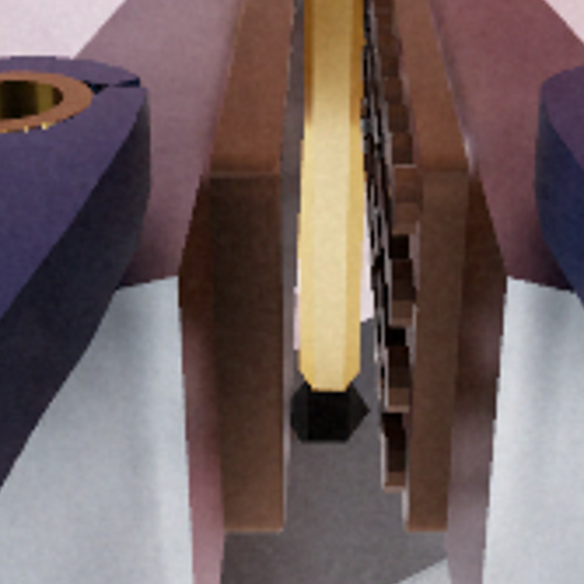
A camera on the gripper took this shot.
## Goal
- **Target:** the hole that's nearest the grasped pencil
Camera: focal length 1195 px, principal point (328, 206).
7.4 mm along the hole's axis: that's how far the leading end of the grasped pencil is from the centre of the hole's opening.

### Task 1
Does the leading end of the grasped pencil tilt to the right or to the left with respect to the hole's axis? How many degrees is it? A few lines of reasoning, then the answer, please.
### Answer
Leading end at (329, 370)
30 mm back along its center line: (331, 146)
If it were straight, that would be at (327, 175)
The difference has a component of 4.8 px to the right
At about 10.96 px/mm, that's 4.8 / 10.96 = 0.4 mm
Its rear end leans asin(0.4 / 30) = 1° that way, so its leading end points to the left
Final answer: Left, 1°

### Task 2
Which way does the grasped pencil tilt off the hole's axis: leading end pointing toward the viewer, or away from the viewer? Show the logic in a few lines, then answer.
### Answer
If it were straight, the grasped pencil would be seen about 36° from end-on
It's seen about 43° from end-on
Its rear end leans 43 - 36 = 7° away from the viewer, so its leading end points toward the viewer
Final answer: Toward
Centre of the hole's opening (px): (325, 410)
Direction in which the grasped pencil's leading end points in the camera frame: [-0.01, 0.78, 0.63]
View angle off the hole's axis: 34°
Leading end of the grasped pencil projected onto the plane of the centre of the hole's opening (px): (329, 409)
